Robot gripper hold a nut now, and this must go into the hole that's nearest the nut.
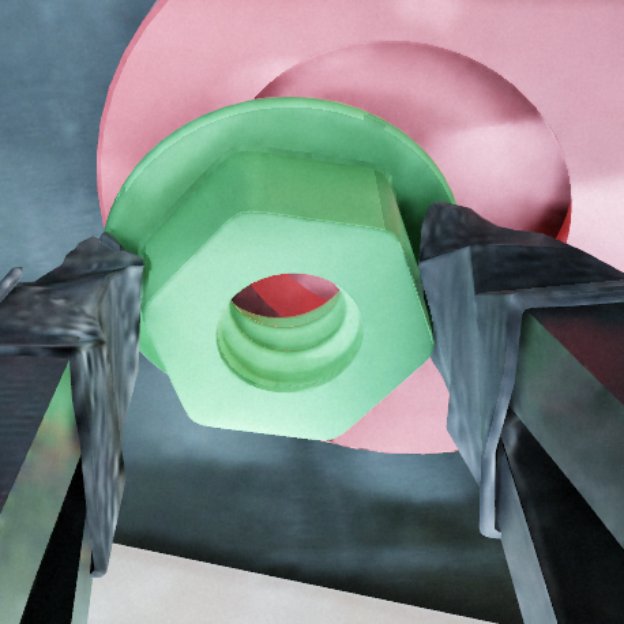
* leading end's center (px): (281, 253)
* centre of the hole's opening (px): (390, 208)
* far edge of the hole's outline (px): (344, 348)
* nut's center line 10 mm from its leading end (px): (287, 314)
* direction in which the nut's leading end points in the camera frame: [-0.01, -0.64, 0.77]
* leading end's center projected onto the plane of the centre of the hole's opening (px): (303, 192)
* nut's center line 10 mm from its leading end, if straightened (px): (262, 307)
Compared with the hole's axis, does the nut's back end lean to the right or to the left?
right
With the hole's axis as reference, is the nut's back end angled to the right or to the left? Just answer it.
right
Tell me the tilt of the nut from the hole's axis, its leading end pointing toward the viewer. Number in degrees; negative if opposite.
+1
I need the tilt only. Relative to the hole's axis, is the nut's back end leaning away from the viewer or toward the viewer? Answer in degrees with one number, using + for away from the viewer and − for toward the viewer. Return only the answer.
+1
